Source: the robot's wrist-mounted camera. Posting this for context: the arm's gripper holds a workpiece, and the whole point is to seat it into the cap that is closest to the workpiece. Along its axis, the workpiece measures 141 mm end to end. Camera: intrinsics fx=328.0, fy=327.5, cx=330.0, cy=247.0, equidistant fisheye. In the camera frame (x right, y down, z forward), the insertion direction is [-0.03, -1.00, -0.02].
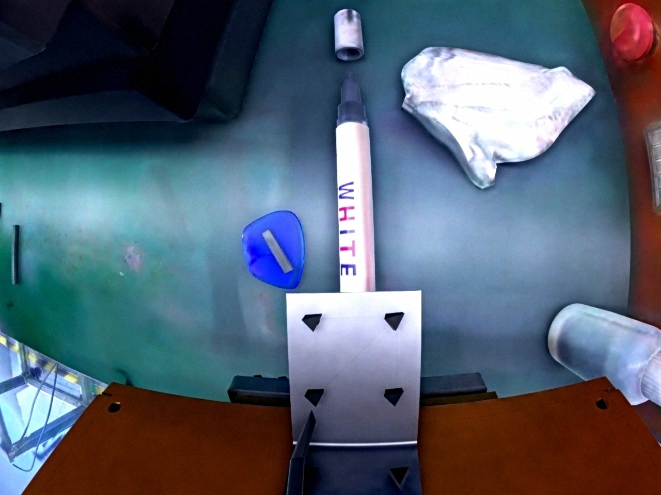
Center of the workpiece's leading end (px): (349, 70)
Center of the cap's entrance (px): (349, 53)
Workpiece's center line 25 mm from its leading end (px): (351, 111)
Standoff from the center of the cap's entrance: 0.012 m
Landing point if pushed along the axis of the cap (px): (348, 52)
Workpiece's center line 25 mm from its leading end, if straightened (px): (351, 112)
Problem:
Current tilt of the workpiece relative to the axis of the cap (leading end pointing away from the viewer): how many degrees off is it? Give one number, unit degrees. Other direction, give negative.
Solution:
+3
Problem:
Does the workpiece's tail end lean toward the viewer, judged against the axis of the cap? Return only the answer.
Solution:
Yes
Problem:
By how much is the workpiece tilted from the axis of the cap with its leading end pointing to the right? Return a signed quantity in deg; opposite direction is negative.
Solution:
0
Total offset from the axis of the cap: 0.002 m
